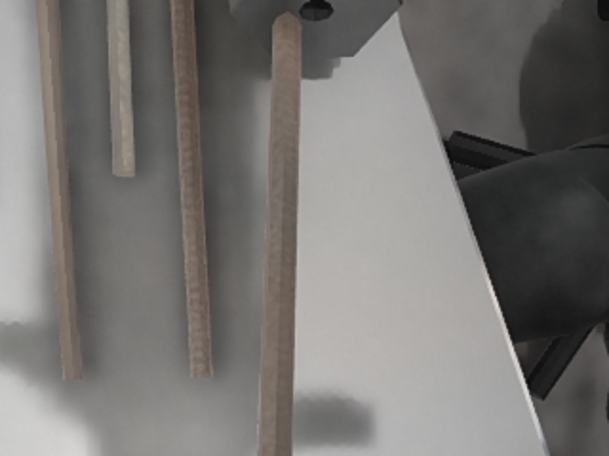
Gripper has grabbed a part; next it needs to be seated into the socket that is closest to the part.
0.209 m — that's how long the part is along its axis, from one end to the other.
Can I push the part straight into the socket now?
Not yet. Tilt the part's rear end 3° right and 13° to the far side, pivoting on its leading end. Shift the part 7.7 mm right. Then guide it straight in.

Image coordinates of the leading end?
x=286, y=24

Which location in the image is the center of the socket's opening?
x=316, y=10

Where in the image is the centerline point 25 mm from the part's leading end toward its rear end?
x=284, y=102

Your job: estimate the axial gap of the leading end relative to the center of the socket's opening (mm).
3.4

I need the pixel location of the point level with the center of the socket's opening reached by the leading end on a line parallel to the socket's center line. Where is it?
x=286, y=12
